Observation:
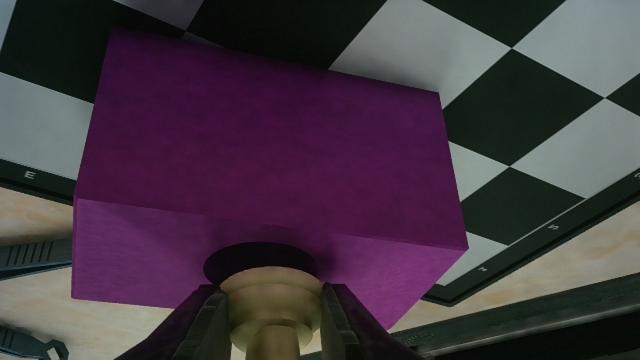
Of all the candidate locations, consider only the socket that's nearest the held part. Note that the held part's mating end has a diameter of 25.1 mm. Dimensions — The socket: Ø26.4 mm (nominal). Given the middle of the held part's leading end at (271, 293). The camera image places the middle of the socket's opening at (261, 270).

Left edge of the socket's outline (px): (203, 270)
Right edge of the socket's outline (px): (318, 271)
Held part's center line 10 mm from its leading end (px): (271, 334)
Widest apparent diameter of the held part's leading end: 110 px
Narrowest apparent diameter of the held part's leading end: 54 px
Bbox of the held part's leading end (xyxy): [215, 264, 326, 319]
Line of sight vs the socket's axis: 62°
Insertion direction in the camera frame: [-0.03, -0.81, 0.59]
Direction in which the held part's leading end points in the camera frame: [-0.05, -0.78, 0.62]
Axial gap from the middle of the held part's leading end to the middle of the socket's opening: 5.0 mm
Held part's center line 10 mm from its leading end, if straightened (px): (271, 335)
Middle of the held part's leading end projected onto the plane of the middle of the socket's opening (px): (271, 274)

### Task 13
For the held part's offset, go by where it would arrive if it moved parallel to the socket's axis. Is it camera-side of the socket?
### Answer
No.

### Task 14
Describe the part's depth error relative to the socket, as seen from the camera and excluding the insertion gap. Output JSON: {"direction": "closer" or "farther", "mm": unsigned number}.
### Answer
{"direction": "farther", "mm": 1.6}

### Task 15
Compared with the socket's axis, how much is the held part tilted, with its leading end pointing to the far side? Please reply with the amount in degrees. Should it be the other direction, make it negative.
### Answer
+3

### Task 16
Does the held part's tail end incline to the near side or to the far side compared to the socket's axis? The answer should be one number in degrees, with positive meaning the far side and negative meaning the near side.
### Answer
-3
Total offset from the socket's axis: 2.9 mm
